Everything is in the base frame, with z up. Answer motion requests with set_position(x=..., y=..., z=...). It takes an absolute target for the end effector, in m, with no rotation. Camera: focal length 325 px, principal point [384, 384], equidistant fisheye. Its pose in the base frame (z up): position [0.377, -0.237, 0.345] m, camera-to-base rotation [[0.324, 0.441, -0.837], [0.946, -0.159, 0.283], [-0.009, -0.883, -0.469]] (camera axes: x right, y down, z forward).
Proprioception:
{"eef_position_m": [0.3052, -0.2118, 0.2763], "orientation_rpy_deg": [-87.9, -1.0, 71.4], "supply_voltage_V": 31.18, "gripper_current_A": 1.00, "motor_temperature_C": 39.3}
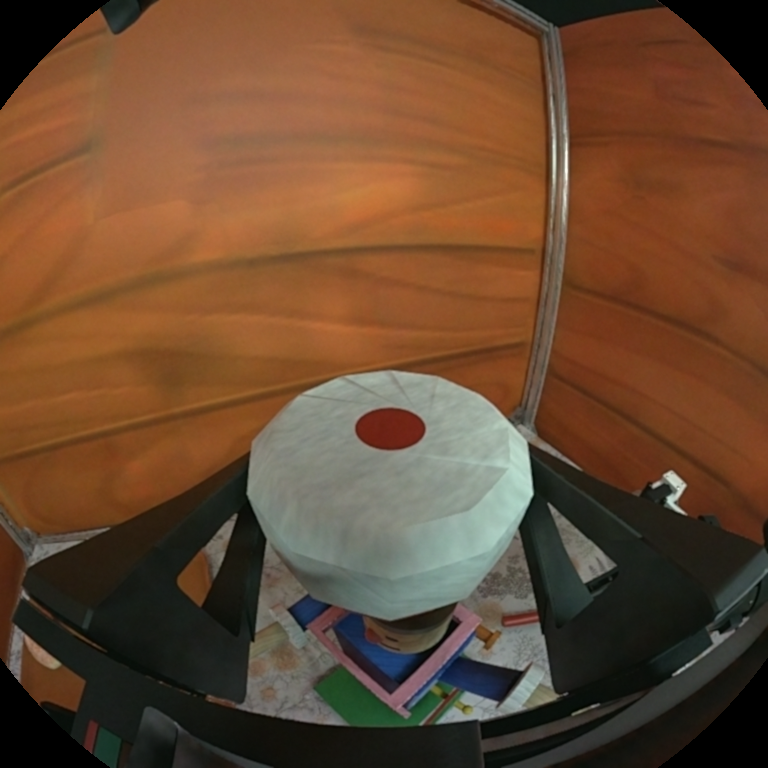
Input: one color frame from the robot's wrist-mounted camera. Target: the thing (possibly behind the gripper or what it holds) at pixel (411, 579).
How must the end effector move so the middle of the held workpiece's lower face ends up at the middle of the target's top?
set_position(x=0.3080, y=-0.2026, z=0.2519)
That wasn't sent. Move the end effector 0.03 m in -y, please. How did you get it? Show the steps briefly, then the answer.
Now at [0.3052, -0.2118, 0.2763]
Move by [0.0000, -0.0300, 0.0000]
x: 0.3052 + 0.0000 = 0.3052
y: -0.2118 - 0.0300 = -0.2418
z: 0.2763 + 0.0000 = 0.2763
=> set_position(x=0.3052, y=-0.2418, z=0.2763)
